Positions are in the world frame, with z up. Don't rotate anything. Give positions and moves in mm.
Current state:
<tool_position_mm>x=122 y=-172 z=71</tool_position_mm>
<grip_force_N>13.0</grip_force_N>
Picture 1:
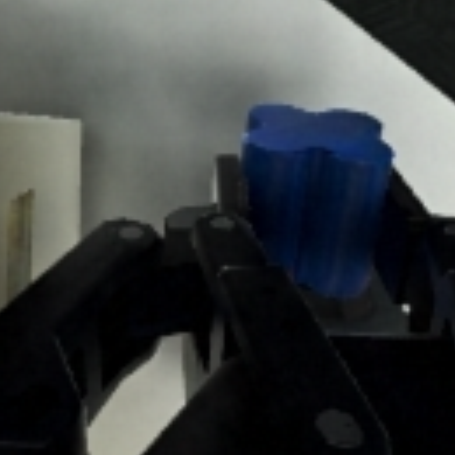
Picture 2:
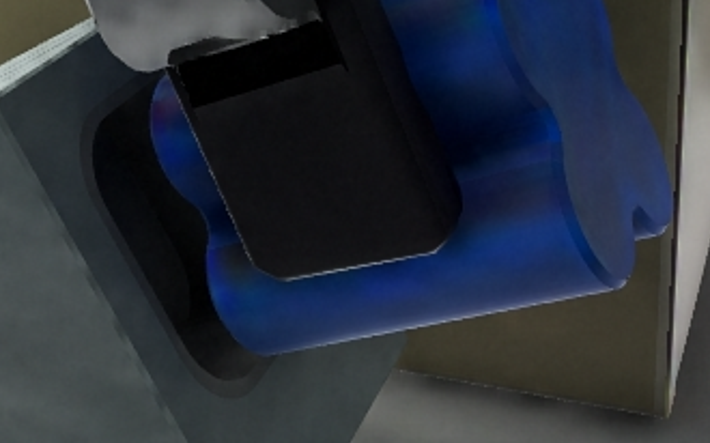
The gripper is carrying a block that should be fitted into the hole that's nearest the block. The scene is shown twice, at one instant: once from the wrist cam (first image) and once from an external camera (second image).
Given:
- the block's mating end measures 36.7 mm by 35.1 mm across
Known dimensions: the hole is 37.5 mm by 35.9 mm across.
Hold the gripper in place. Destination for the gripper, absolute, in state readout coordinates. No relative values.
x=122 y=-172 z=71
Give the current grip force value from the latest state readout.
13.0 N
